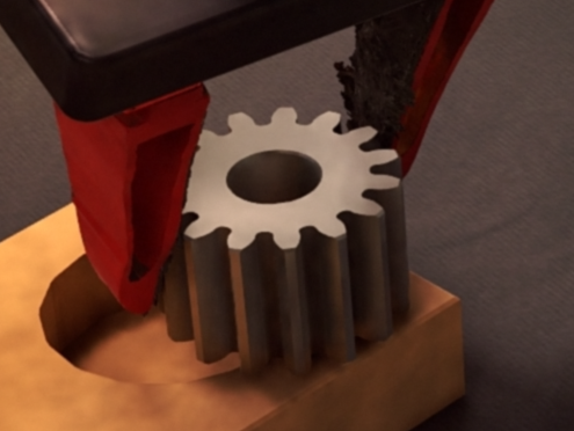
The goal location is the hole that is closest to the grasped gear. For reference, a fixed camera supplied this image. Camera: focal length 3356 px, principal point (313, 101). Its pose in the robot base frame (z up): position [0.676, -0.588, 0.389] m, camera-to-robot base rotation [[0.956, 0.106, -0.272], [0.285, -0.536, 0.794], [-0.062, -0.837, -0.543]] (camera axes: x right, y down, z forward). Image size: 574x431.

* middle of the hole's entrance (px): (169, 303)
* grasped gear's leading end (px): (285, 301)
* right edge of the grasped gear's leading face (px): (411, 288)
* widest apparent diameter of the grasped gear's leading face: 251 px
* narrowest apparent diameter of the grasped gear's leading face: 148 px
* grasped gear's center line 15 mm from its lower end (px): (279, 228)
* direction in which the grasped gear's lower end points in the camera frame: [0.07, 0.84, 0.54]
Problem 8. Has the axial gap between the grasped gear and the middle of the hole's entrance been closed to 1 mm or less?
yes
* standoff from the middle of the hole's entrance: 1 mm
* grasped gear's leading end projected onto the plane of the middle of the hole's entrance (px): (285, 304)
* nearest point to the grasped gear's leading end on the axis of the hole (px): (169, 300)
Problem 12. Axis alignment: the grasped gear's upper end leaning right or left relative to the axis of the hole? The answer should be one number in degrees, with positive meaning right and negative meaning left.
0
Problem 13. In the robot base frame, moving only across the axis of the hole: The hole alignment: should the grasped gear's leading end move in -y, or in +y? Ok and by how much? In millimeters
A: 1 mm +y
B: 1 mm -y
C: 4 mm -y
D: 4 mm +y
C
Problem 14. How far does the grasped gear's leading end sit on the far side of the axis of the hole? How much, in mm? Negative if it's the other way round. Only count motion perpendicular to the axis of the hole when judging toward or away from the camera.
-3
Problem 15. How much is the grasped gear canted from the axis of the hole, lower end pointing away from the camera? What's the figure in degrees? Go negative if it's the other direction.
0
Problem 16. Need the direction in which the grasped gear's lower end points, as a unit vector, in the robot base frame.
[0.01, 0.00, -1.00]
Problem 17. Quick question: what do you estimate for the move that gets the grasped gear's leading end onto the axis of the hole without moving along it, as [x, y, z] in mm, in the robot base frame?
[-19.4, -4.0, 0.0]
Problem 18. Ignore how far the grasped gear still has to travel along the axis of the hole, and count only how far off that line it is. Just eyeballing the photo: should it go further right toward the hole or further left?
It should go further left.
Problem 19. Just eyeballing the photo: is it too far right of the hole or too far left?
It's too far right.
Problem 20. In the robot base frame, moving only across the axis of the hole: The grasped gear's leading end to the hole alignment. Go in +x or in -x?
-x
